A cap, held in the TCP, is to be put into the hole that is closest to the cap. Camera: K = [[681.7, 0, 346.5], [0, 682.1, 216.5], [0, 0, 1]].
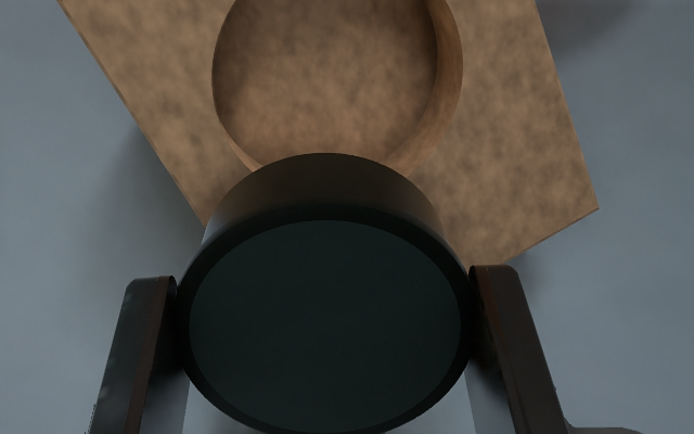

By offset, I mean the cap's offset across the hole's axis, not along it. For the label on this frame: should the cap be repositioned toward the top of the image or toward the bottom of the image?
Top

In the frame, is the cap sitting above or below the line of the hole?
Below

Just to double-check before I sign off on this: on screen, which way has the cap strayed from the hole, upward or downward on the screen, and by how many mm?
Downward, 30.9 mm

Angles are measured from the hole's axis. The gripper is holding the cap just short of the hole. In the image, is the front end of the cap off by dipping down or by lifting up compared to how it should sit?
up

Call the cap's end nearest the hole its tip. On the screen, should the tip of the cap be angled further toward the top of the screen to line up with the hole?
No

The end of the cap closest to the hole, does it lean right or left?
It leans right.

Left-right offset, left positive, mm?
5.1 mm

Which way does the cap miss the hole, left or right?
left

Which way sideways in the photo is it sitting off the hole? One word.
left
